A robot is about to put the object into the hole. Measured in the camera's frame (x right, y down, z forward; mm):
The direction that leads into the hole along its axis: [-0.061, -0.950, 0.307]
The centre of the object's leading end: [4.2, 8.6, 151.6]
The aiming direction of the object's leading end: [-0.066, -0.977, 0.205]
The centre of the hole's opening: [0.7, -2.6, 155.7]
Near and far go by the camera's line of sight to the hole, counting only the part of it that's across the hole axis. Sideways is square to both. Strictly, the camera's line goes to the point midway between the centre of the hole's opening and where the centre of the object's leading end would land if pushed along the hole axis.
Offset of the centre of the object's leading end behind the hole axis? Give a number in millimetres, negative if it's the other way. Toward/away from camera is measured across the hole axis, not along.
-0.4
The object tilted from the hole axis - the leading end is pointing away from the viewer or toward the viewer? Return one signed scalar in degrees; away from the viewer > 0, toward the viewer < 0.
-6.1
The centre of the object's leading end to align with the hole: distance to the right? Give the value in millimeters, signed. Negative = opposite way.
-2.7
